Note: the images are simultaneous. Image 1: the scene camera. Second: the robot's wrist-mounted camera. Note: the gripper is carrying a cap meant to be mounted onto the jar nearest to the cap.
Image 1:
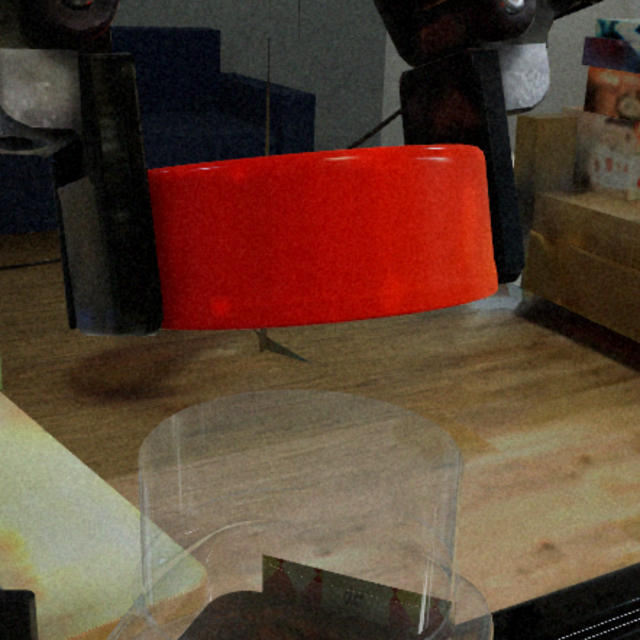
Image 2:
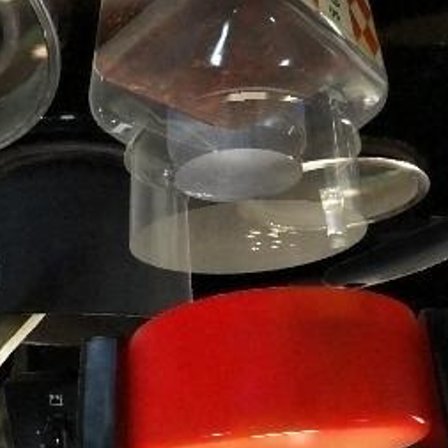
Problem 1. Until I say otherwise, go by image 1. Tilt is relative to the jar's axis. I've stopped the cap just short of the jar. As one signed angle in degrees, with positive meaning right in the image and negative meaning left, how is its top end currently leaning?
-7°
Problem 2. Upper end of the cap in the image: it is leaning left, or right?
left
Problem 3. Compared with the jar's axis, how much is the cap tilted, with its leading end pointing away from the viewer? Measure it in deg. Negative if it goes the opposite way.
-12
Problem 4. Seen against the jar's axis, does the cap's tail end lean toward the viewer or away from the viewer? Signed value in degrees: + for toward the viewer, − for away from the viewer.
-12
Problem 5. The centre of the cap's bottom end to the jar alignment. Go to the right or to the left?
left
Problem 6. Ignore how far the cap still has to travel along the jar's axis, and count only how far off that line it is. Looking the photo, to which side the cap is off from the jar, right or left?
Right
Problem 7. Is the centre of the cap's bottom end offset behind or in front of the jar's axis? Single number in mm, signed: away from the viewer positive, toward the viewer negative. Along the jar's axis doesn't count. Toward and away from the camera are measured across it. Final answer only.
4.7
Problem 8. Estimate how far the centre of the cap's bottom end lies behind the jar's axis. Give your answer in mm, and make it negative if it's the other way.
4.7
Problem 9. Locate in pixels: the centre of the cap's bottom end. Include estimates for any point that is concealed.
(317, 307)
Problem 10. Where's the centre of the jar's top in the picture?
(304, 451)
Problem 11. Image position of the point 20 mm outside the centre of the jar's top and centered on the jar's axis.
(308, 330)
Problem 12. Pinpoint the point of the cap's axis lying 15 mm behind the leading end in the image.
(308, 209)
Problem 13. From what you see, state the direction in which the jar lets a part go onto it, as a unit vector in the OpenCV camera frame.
[-0.04, 0.95, 0.30]
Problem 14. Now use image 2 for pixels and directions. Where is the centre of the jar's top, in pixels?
(248, 245)
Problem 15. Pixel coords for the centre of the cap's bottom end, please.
(273, 345)
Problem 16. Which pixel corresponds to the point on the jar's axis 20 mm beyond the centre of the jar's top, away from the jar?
(256, 339)
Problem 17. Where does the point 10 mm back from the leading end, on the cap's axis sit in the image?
(277, 394)
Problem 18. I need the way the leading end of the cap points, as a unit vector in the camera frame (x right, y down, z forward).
[-0.08, -0.87, 0.49]
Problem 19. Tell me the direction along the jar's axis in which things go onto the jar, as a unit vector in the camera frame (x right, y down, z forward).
[-0.09, -0.96, 0.26]
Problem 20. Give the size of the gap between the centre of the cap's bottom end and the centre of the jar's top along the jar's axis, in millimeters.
22.0
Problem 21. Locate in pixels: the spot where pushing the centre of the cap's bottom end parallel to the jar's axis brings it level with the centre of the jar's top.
(264, 239)
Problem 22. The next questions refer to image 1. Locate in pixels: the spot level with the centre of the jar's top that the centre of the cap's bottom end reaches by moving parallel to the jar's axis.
(312, 438)
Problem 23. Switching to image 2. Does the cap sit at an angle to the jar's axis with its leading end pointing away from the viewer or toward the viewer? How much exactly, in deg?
14° away
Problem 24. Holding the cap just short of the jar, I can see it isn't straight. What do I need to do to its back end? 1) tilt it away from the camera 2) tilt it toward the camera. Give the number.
1
